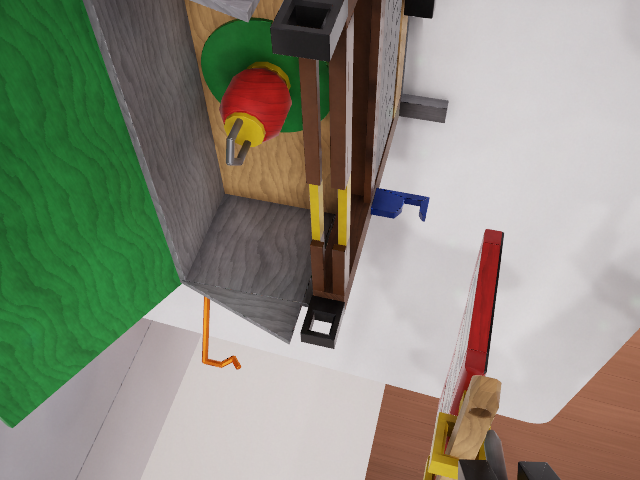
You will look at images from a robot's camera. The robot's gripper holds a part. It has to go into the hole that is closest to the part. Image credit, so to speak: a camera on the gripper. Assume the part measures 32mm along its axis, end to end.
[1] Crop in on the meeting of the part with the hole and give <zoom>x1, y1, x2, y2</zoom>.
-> <zoom>430, 360, 550, 480</zoom>
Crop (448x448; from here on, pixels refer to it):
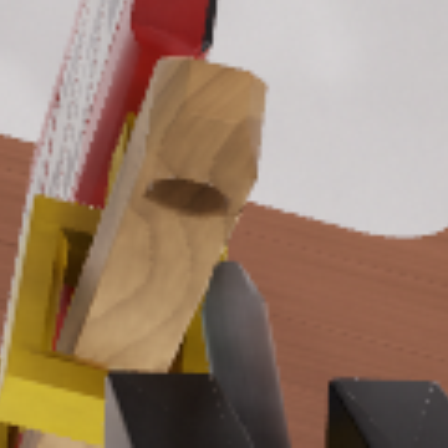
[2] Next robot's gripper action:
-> Swing the part's tail end 14 degrees to the left and 7 degrees further from the camera, pivoting on its leading end. Move the part 3.6 mm to the left and 4.3 mm nearer to the camera. Then guide it straight in.
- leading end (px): (226, 264)
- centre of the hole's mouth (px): (188, 197)
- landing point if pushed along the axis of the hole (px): (230, 227)
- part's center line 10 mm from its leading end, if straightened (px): (213, 381)
